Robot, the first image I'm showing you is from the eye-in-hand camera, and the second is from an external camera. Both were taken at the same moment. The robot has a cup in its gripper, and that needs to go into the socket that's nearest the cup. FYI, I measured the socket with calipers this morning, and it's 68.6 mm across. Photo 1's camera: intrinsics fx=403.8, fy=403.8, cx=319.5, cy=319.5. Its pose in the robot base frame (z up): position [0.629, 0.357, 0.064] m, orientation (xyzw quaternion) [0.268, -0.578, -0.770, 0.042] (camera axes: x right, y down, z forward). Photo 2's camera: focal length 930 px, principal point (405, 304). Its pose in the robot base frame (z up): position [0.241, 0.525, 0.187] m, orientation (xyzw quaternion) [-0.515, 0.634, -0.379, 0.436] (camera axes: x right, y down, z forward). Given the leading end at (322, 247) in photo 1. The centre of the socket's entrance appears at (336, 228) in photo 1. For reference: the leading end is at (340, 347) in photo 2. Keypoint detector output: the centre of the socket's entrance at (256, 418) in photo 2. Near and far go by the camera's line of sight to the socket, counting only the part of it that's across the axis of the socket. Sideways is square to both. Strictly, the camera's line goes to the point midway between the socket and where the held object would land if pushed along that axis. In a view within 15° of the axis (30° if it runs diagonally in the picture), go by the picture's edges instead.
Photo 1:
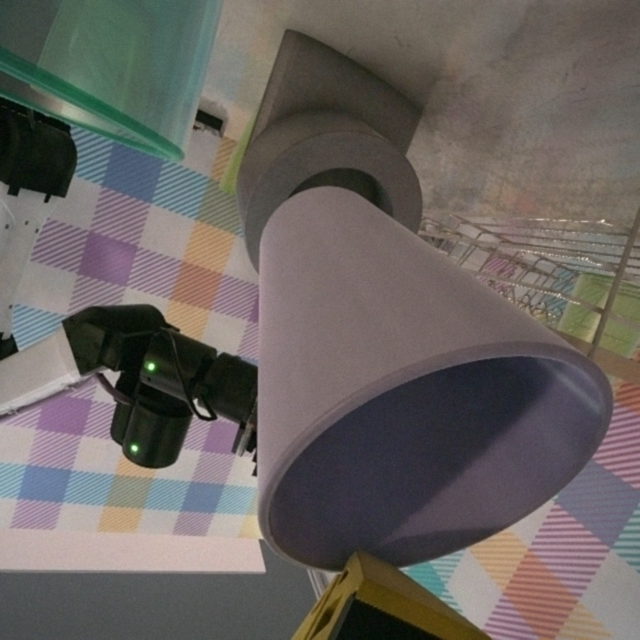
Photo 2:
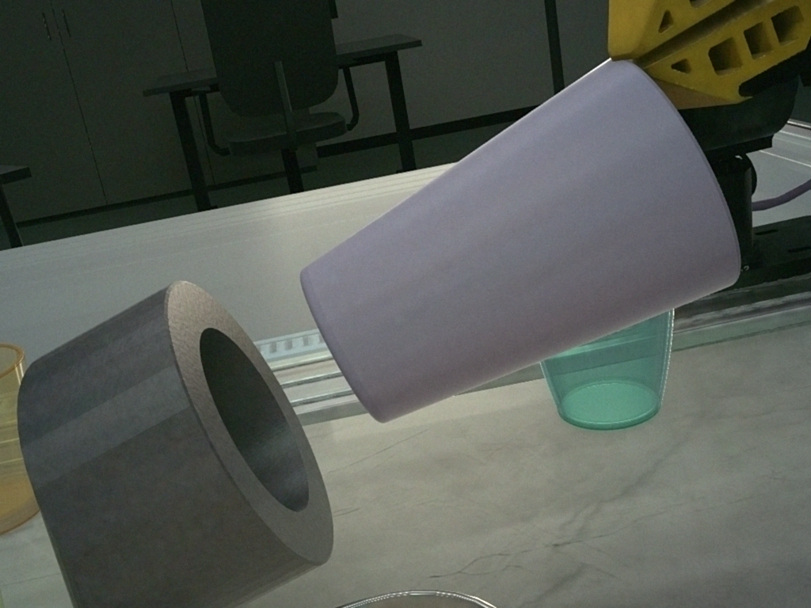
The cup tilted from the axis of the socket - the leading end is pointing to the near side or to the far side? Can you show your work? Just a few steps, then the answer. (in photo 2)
If it were straight, the cup would be seen about 81° from end-on
It's seen about 83° from end-on
Its back end leans 83 - 81 = 2° to the far side, so its leading end points to the near side
So: near side

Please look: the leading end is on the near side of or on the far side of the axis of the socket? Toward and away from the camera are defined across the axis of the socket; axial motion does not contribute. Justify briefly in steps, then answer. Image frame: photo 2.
Photo 2: leading end at (340, 347), socket at (256, 418)
Photo 1: leading end at (322, 247), socket at (336, 228)
Let g be the gap along the axis, d the offset away from photo 2's camera, and s the offset downward in photo 2
s ≈ -7.5 mm
In photo 2 it looks 36.8 mm out along the axis: 0.96 g + 0.27 d = 36.8
In photo 1 it looks 3.8 mm out along the axis: 0.5 g - 0.85 d - 0.17 s = 3.8
Solving: g = 33.6 mm, d = 16.8 mm
So: far side
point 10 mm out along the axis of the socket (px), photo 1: (341, 236)
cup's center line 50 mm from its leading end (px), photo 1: (350, 304)
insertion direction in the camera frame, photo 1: [-0.24, -0.61, 0.76]
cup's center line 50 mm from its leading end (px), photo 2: (466, 280)
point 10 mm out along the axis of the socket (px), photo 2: (282, 404)
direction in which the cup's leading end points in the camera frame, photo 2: [-0.88, 0.47, 0.04]
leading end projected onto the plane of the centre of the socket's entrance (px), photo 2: (258, 392)
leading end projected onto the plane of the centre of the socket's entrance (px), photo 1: (307, 218)

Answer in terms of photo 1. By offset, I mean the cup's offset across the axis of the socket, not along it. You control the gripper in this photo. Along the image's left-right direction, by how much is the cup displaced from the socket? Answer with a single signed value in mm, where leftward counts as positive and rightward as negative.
+11.4 mm

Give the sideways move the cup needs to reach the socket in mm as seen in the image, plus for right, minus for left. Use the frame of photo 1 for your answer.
+11.4 mm
